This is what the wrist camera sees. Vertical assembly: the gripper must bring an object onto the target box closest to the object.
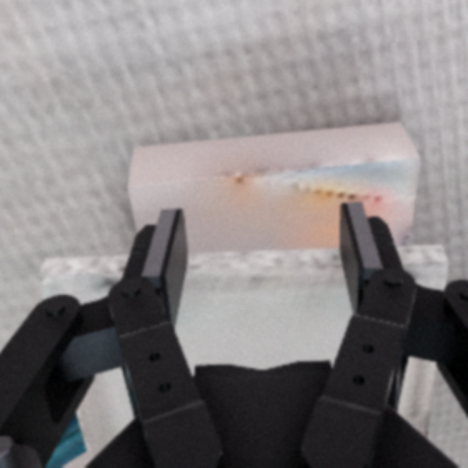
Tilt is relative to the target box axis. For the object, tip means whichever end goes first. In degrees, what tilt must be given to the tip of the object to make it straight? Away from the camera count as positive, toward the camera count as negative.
-2°

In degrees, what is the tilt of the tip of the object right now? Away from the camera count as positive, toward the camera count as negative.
+2°

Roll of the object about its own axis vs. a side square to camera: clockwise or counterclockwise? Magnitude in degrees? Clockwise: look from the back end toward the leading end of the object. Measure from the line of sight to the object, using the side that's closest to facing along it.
2 degrees counterclockwise

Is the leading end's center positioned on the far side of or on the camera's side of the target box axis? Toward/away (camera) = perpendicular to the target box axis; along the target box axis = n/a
far side

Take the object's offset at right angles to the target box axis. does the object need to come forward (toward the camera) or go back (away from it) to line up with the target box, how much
forward, 3.4 mm

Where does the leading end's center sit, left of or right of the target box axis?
left

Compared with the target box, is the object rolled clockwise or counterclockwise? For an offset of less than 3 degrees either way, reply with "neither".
neither
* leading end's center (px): (253, 348)
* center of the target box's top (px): (279, 256)
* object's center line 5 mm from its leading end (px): (253, 358)
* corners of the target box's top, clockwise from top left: (125, 184), (421, 157), (404, 314), (158, 341)
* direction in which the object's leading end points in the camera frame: [-0.02, -0.51, 0.86]
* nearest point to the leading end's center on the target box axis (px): (293, 336)
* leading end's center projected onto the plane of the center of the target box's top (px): (245, 267)
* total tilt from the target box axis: 5 degrees
